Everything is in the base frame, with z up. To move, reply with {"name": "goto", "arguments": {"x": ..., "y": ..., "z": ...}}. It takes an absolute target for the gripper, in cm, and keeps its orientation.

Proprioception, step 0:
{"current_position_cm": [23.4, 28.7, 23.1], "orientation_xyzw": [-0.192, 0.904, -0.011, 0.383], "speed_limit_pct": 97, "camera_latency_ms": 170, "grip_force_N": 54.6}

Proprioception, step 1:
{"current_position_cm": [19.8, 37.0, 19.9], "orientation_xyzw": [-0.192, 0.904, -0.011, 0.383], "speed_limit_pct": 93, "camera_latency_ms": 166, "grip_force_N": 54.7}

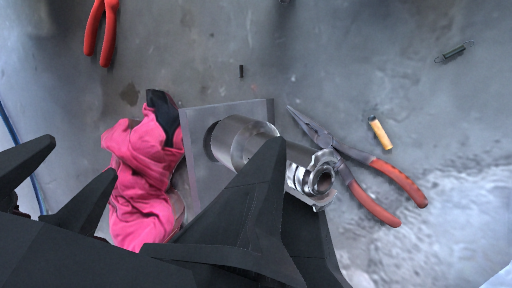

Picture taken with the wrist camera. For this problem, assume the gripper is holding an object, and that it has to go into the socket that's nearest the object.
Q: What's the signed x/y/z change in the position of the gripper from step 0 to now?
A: [-3.6, 8.3, -3.2]
